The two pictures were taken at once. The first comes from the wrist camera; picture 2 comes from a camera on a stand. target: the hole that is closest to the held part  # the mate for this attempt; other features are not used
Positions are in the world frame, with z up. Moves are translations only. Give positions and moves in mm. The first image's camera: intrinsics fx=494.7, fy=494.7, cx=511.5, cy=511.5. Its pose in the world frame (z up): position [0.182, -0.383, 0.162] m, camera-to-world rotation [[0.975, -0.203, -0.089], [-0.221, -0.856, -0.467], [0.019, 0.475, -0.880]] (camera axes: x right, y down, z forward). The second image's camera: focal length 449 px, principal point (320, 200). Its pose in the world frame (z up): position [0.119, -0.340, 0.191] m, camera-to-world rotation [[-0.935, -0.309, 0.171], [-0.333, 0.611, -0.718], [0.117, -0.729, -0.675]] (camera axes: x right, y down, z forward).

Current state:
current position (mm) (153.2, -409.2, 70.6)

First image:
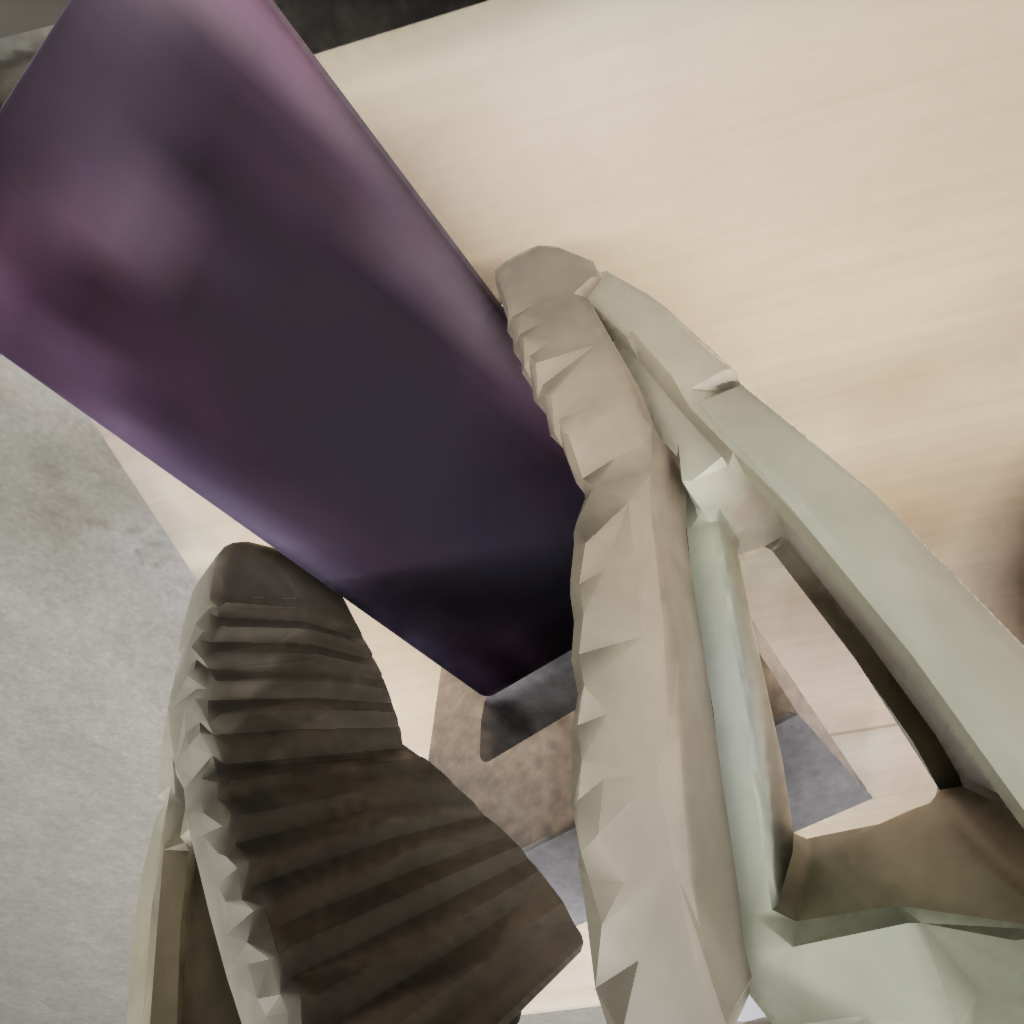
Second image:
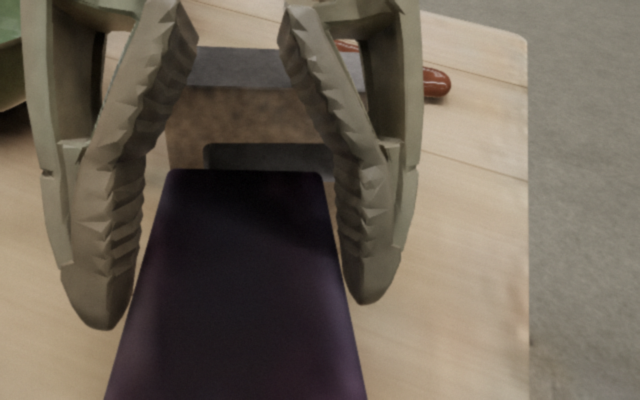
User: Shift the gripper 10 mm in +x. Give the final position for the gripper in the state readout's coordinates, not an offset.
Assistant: (163.2, -409.2, 70.6)
